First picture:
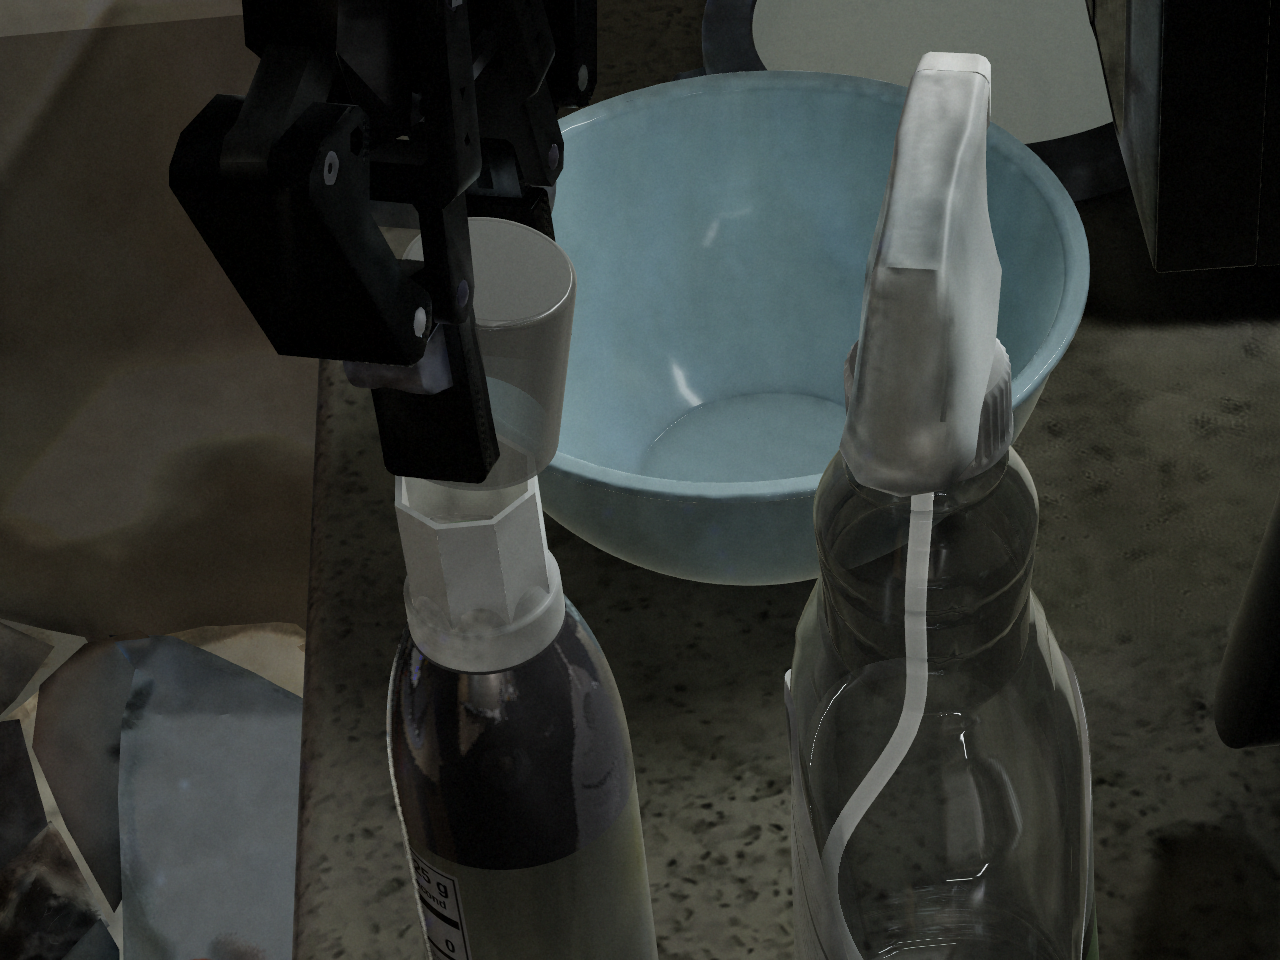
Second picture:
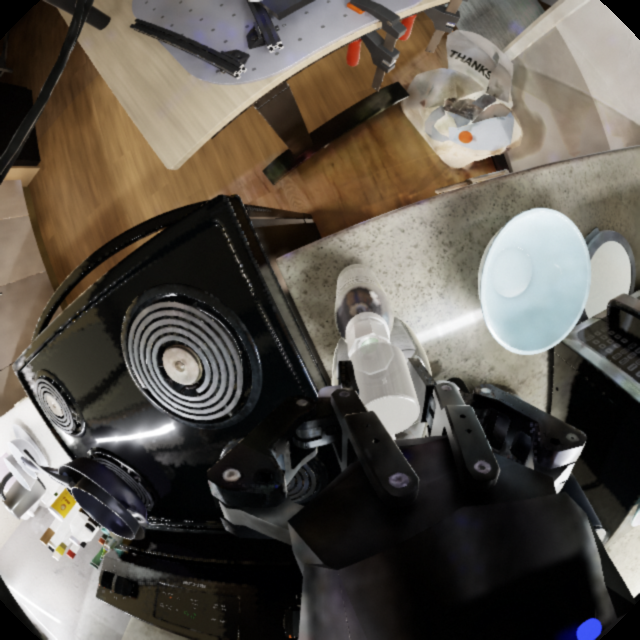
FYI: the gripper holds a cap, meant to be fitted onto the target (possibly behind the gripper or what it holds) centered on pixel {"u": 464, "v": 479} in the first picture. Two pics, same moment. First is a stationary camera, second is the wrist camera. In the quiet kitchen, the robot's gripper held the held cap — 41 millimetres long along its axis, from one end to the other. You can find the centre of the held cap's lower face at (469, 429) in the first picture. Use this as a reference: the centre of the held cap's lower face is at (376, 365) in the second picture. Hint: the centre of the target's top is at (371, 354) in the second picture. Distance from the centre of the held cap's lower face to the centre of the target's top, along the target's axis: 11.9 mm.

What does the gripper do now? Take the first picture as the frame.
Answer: Swing the cap's rear end 12 degrees left, pivoting on its leading end. Shift the cap 3 mm left. Then slide it straight on.
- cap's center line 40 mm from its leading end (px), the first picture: (489, 272)
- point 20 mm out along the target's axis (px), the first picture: (451, 403)
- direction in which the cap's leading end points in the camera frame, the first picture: [-0.13, 0.74, 0.66]
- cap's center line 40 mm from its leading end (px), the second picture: (388, 416)
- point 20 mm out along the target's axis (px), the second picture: (374, 369)
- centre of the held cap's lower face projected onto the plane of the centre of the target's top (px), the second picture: (374, 356)
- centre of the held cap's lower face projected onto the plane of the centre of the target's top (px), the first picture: (476, 474)
